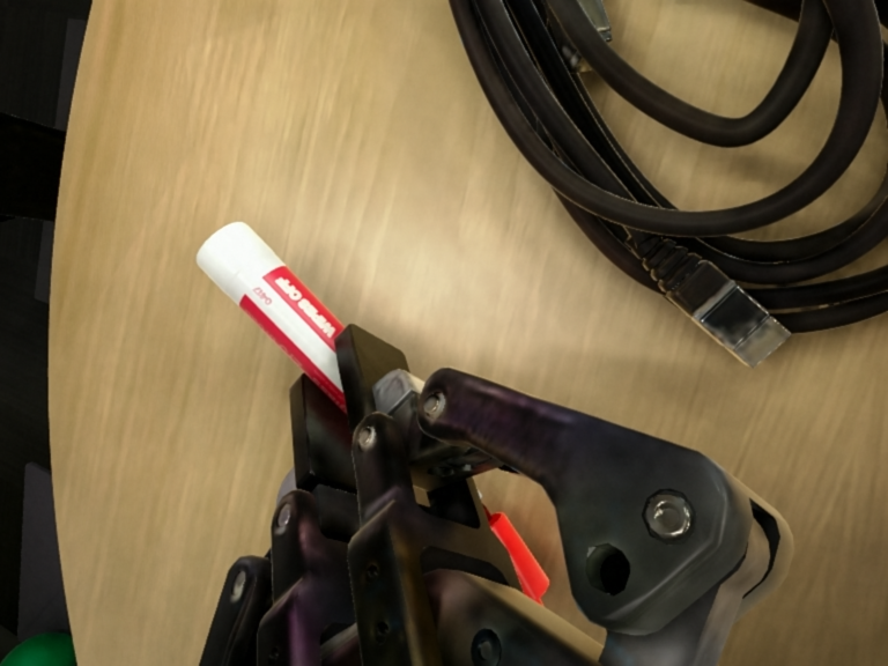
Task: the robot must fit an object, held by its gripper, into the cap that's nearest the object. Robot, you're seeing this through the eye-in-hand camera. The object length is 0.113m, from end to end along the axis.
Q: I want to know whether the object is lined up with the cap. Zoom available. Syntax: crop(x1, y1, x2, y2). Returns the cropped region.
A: crop(430, 480, 550, 600)
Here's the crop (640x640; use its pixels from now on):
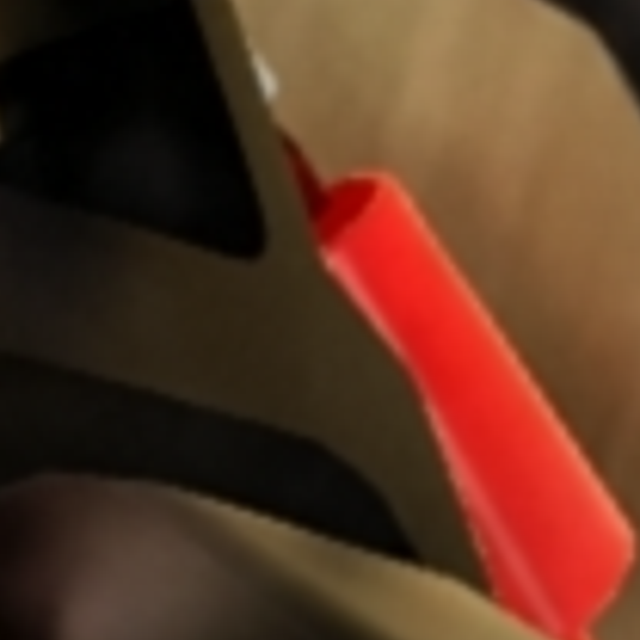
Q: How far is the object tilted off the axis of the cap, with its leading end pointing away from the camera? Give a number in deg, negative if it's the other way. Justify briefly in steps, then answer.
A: If it were straight, the object would be seen about 79° from end-on
It's seen about 71° from end-on
Its rear end leans 79 - 71 = 8° towards the camera, so its leading end points away from the camera
So: 8
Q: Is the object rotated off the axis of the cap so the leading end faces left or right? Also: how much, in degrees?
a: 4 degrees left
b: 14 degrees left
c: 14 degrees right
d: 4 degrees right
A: c
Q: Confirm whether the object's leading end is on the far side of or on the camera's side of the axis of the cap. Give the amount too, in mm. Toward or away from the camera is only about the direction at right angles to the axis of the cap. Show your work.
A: Leading end at (316,210), cap at (273,249)
Gap along the axis ≈ 0.8 mm
Pushed straight in, it lands at (323,223)
Its miss has a component of 5.3 px towards the camera
Scale that way ≈ 3.79 px/mm
Offset = 5.3 / 3.79 = 1.4 mm
So: camera's side, 1.4 mm
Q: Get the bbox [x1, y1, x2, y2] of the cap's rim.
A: [167, 179, 380, 321]
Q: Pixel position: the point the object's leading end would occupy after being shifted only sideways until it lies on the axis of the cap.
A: (266,236)
